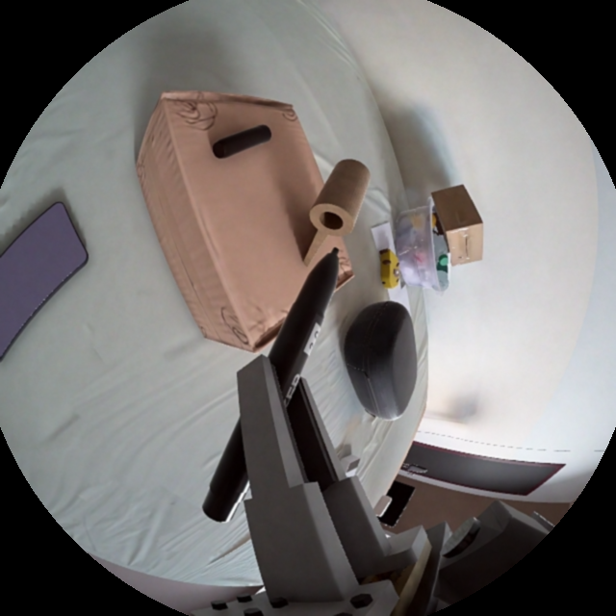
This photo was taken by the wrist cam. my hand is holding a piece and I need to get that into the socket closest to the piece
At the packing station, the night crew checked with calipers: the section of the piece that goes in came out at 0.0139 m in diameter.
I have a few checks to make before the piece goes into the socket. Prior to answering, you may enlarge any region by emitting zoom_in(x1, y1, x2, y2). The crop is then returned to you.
zoom_in(280, 200, 440, 360)
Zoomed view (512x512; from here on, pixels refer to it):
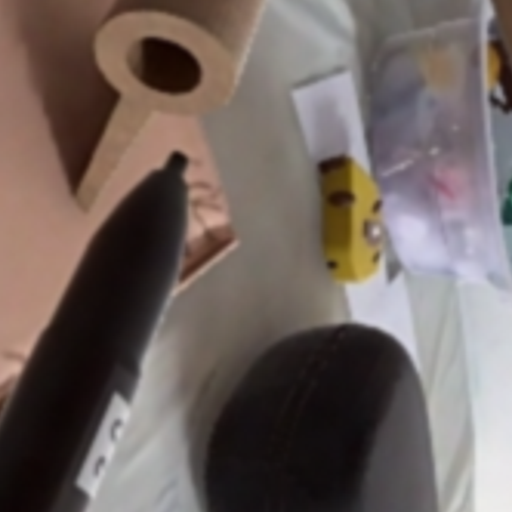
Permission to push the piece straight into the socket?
No. Tilt the piece's rear end 2 degrees right and 3 degrees away from the camera, pivoting on its leading end. Move the piece 8.5 mm left and 8.7 mm away from the camera. Then slide it straight in.
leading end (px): (182, 152)
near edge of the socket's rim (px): (172, 41)
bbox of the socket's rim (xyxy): [125, 36, 202, 94]
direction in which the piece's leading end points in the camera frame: [0.38, -0.85, 0.37]
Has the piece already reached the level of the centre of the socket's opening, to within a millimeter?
no
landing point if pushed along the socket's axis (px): (219, 55)
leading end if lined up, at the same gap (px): (121, 160)
